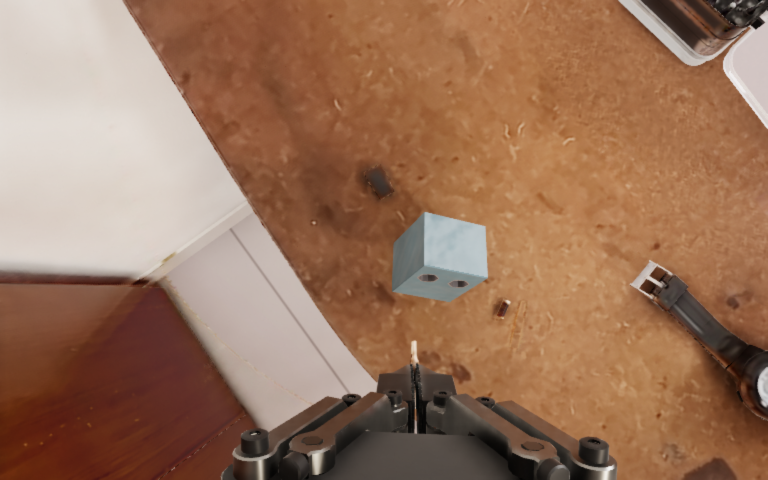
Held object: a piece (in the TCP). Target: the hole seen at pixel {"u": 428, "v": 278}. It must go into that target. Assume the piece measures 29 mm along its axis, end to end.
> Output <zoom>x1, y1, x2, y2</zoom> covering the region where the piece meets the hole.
<zoom>340, 250, 490, 400</zoom>
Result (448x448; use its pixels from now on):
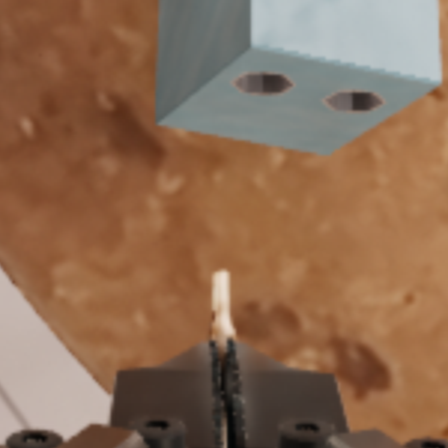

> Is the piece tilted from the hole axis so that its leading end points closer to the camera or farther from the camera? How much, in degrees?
Closer, 2°

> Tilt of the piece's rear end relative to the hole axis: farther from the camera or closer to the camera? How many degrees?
Farther, 2°

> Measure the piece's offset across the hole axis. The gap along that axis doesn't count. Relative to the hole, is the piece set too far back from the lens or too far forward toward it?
Too far back from the lens, 2 mm.

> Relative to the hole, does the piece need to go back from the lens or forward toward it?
Forward toward the lens, 2 mm.
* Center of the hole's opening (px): (263, 83)
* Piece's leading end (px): (221, 272)
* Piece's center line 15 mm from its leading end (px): (221, 373)
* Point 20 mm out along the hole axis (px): (262, 206)
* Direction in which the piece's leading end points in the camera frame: [0.03, -0.91, 0.42]
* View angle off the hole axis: 68°
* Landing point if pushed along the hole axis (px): (224, 88)
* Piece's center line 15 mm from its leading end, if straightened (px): (219, 373)
